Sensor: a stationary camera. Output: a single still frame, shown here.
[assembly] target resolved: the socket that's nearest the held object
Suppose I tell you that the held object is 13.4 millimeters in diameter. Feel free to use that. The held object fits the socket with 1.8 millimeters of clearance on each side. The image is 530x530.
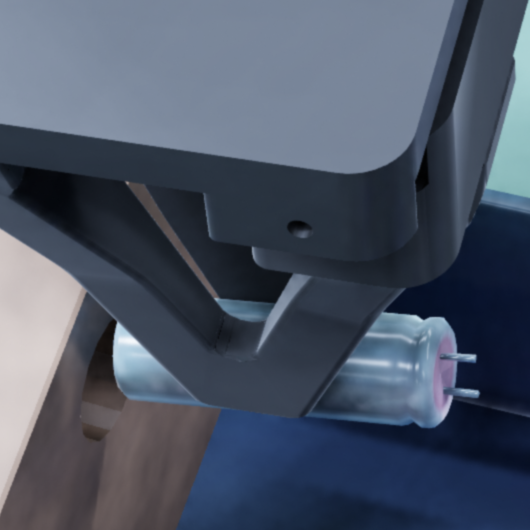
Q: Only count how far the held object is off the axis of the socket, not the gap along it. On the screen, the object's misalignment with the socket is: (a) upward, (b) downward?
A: (a) upward

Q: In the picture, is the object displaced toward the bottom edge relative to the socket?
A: No

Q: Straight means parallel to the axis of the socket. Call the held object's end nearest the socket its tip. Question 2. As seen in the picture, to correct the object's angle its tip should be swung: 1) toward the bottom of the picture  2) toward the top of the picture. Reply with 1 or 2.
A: 2

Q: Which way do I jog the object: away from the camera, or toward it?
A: away

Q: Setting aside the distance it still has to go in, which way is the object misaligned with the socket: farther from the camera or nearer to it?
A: Nearer

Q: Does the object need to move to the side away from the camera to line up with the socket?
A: Yes
